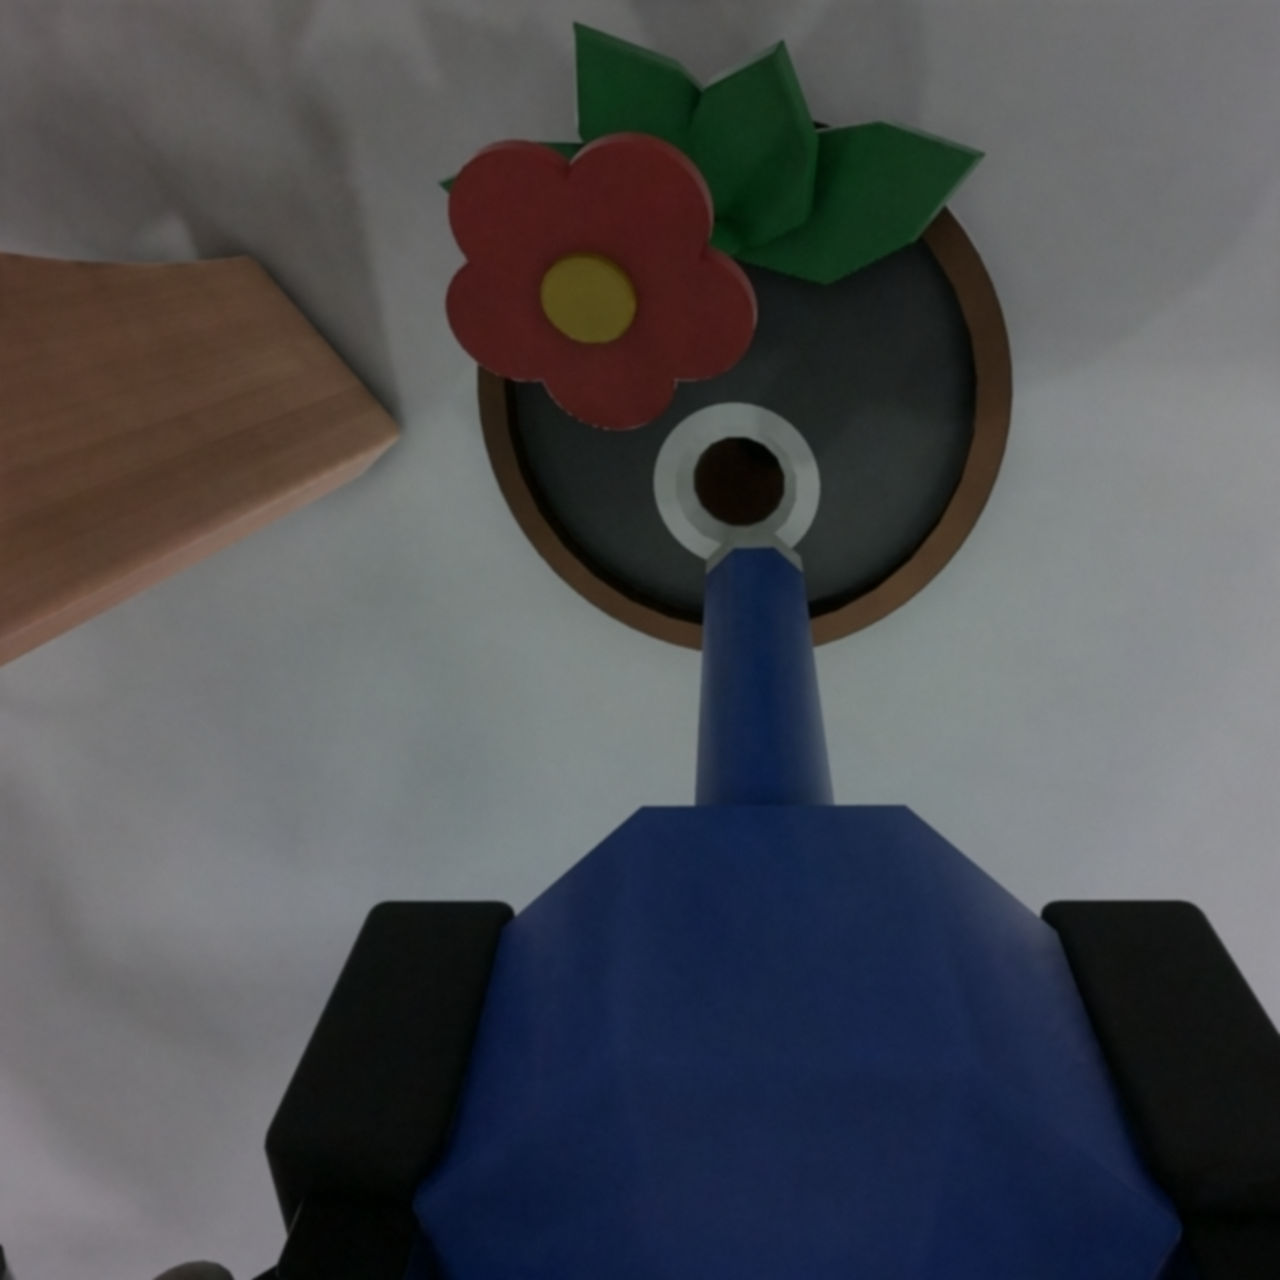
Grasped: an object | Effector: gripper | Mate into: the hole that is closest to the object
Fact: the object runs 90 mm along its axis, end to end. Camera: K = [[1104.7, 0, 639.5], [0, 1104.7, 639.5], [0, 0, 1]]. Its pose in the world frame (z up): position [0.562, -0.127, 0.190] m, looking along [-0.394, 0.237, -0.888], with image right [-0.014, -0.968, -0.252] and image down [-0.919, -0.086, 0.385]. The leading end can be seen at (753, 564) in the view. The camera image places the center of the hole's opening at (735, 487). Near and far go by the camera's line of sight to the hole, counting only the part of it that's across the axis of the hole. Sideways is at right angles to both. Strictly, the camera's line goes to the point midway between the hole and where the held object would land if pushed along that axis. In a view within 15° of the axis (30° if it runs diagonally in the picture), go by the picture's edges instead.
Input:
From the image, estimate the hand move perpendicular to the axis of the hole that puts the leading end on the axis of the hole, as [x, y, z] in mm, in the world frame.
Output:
[1.6, 6.5, 0.0]

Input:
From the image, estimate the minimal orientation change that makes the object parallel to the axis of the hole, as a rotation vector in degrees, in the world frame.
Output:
[-10, 5, 0]

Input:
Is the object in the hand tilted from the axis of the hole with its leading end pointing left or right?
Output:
Left
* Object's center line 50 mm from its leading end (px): (765, 854)
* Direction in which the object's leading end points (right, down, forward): [0.07, -0.47, 0.88]
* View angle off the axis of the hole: 18.1 deg
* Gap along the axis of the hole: 25.3 mm
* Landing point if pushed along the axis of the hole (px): (784, 501)
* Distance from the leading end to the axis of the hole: 6.7 mm
